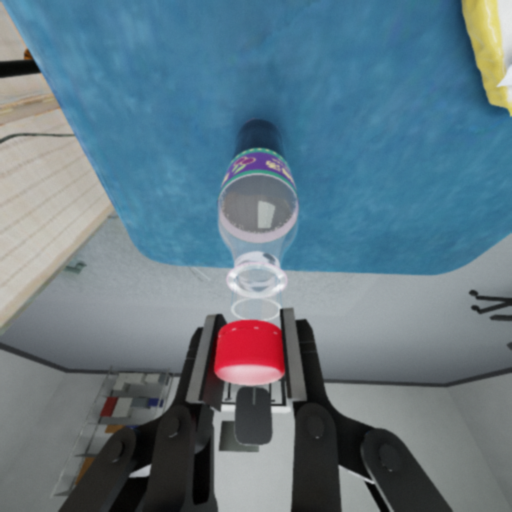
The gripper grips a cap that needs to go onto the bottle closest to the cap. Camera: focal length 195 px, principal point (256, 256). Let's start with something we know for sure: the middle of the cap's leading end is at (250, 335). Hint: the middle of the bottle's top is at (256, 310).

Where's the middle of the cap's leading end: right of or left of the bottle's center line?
Left

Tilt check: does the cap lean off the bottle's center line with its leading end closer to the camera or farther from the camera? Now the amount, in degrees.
Farther, 5°

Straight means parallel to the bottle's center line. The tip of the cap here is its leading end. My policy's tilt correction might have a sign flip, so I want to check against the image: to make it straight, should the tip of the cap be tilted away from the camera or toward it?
The tip should be tilted toward the camera.

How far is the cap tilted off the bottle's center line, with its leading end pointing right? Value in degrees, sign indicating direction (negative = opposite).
-1

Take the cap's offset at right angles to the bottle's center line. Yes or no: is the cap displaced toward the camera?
No
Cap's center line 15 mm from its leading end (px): (249, 370)
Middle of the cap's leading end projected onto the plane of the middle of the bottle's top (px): (251, 316)
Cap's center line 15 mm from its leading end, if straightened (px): (249, 371)
